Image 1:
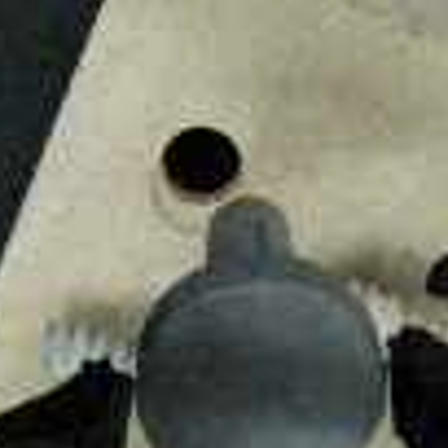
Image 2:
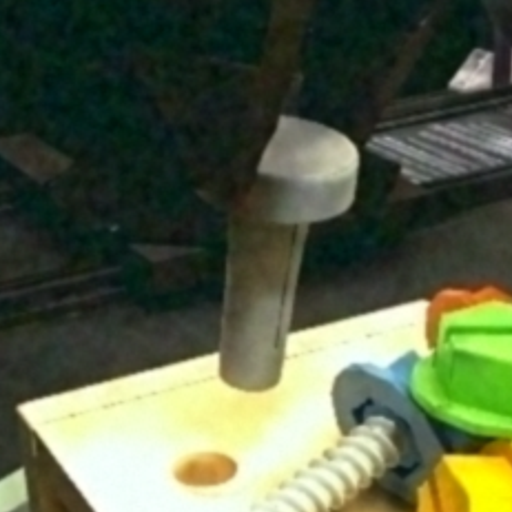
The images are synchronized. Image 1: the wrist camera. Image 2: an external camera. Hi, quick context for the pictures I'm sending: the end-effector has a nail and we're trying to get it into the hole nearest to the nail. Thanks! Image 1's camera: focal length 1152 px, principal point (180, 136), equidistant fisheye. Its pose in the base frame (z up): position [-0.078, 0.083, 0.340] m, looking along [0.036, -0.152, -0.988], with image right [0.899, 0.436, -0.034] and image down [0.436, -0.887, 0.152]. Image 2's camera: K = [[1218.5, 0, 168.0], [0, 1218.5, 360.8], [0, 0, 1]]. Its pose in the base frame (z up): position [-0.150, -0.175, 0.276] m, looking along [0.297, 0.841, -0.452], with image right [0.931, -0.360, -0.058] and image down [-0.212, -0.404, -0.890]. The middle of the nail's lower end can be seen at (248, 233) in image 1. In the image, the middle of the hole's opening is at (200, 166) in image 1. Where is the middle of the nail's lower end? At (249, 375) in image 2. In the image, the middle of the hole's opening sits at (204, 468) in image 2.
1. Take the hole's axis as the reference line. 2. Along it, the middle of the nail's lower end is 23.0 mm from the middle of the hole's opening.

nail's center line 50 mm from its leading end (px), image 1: (260, 381)
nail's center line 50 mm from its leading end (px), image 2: (275, 166)
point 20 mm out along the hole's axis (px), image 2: (200, 392)
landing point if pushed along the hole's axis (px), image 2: (252, 463)
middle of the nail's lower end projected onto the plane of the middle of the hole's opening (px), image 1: (245, 204)
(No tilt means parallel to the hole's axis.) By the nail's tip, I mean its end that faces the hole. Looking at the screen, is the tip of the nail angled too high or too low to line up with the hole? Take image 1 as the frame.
Too high
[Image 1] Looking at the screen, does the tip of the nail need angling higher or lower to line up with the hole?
Lower
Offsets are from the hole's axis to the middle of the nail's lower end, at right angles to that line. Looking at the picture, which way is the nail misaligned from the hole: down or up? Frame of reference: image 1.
Down
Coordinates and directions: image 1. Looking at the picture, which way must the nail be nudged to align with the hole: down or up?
Up
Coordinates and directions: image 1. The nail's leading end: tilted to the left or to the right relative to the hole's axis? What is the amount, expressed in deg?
left, 1°
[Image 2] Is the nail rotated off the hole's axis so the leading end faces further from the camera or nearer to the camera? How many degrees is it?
further, 6°
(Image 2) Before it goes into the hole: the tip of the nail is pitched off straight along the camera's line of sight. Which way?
Away from the lens
